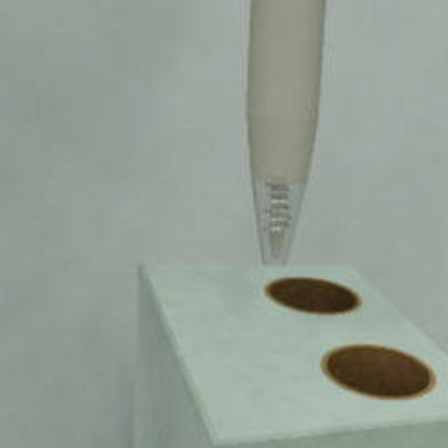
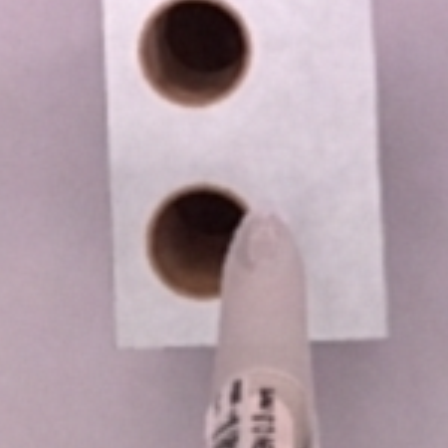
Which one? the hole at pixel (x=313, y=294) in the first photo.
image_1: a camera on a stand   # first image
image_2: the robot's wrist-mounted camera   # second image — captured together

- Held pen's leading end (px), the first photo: [274, 266]
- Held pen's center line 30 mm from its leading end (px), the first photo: [285, 48]
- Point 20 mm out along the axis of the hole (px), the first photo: [330, 173]
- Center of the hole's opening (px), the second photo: [203, 241]
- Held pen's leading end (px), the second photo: [265, 210]
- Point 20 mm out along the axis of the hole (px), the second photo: [195, 275]
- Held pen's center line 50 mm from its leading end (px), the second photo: [263, 389]
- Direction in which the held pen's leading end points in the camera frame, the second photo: [0.01, -0.11, 0.99]
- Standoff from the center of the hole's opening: 6.8 mm
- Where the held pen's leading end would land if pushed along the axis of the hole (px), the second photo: [265, 201]
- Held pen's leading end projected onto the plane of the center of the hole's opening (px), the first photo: [270, 308]

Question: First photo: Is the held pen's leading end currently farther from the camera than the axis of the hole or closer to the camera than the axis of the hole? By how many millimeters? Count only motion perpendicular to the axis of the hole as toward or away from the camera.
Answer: Closer, 7.9 mm

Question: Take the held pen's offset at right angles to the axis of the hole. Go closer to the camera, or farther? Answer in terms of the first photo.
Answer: Farther.

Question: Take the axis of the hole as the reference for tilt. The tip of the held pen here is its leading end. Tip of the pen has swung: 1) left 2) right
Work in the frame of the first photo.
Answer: 2

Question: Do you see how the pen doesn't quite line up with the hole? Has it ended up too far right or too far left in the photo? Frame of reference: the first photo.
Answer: It's ended up too far left.

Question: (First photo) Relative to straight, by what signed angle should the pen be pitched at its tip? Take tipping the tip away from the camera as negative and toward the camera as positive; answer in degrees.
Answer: -9°

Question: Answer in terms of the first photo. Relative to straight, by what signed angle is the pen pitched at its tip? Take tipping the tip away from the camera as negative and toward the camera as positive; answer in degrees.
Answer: +9°

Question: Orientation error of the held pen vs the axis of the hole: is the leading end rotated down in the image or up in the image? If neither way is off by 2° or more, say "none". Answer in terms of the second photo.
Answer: Up

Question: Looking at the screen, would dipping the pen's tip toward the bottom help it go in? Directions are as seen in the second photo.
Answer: Yes
